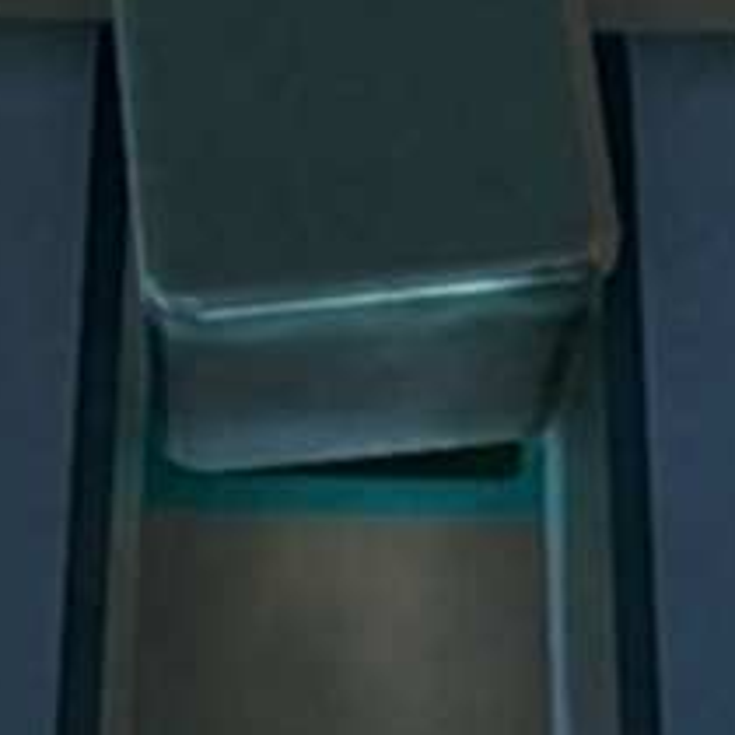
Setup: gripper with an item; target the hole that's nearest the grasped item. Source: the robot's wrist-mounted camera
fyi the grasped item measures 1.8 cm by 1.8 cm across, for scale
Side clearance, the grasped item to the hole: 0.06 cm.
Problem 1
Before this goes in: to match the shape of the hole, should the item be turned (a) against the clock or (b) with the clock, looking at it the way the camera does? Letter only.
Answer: b
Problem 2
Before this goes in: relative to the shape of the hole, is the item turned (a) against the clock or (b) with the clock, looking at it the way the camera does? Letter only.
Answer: a
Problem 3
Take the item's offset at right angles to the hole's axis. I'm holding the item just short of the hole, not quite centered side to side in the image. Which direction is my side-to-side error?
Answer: Leftward.
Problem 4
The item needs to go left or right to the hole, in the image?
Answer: Right
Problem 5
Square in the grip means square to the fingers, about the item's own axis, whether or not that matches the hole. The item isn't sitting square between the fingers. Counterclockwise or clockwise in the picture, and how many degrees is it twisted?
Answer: Counterclockwise, 7°
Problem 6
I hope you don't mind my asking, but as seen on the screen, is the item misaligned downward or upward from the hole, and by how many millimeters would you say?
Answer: Downward, 2.2 mm
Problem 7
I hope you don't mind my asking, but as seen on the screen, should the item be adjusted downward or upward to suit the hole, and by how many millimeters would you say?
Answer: Upward, 2.2 mm
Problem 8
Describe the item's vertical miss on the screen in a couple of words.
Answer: Too far down
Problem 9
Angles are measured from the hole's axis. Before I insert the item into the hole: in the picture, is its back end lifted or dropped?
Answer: Lifted
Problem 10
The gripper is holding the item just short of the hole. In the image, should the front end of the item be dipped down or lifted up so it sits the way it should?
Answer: up
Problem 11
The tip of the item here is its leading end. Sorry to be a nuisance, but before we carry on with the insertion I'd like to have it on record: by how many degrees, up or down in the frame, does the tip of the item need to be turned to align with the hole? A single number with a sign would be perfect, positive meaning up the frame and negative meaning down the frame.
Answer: +7°
